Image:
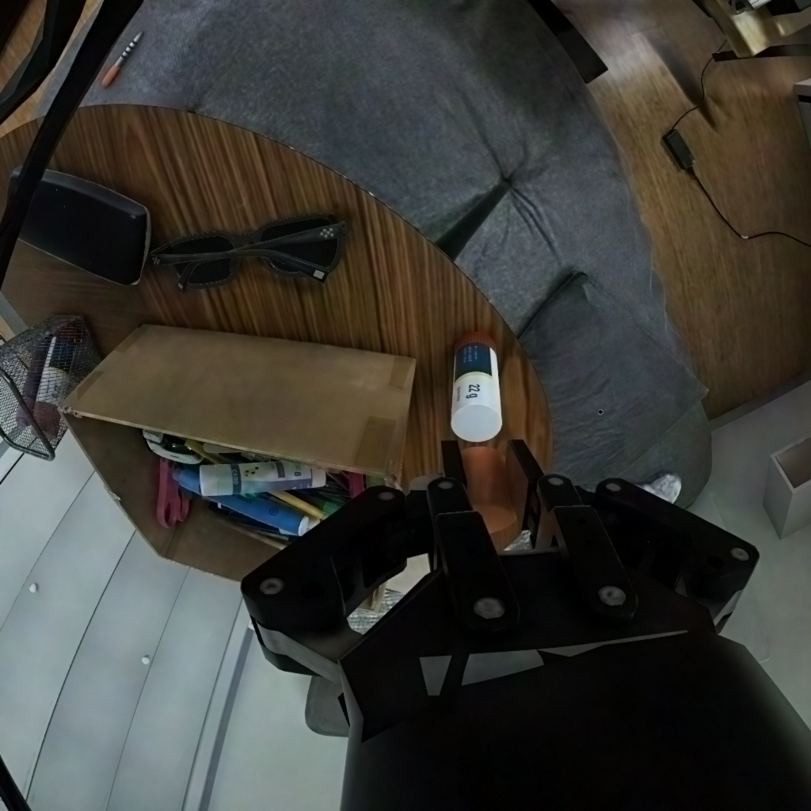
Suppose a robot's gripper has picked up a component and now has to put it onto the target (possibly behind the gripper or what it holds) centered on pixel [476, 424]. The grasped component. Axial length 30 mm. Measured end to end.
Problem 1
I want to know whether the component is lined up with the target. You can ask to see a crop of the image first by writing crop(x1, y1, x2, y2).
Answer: crop(370, 360, 560, 550)
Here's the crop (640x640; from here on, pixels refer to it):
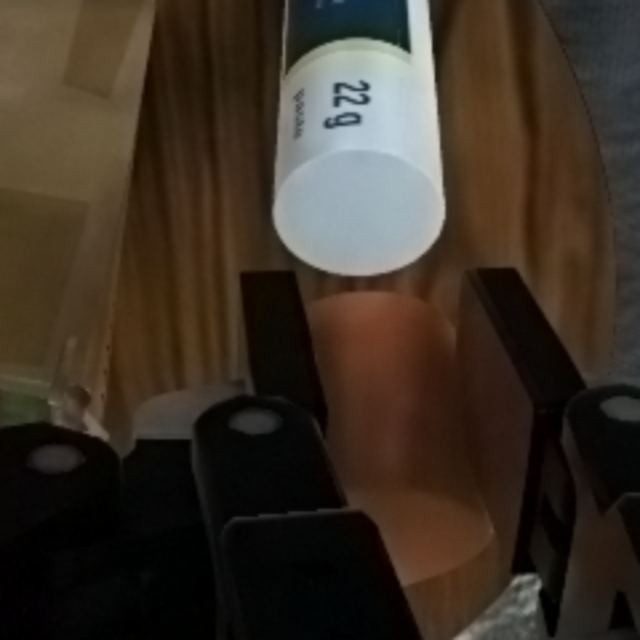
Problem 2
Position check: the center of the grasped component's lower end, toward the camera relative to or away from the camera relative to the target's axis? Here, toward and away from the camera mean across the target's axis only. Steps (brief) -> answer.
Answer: Leading end at (357,356), target at (358,215)
Gap along the axis ≈ 33.0 mm
Pushed straight on, it lands at (358,194)
Its miss has a component of 21.5 px toward the camera
Scale that way ≈ 4.82 px/mm
Offset = 21.5 / 4.82 = 4.5 mm
Answer: Toward
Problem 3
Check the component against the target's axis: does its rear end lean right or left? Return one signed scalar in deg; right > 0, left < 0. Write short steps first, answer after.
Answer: Leading end at (357,356)
20 mm back along its center line: (373,479)
If it were straight, that would be at (355,475)
The difference has a component of 17.3 px right
At about 7.87 px/mm, that's 17.3 / 7.87 = 2.2 mm
Its rear end leans asin(2.2 / 20) = 6° that way, so its leading end points left
Answer: 6
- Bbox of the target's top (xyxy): [273, 150, 445, 276]
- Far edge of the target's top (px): (358,277)
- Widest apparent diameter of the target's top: 171 px
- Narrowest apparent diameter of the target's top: 126 px
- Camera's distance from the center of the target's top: 21.5 cm
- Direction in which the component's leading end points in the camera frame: [0.01, -0.68, 0.73]
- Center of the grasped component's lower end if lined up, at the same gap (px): (357,378)
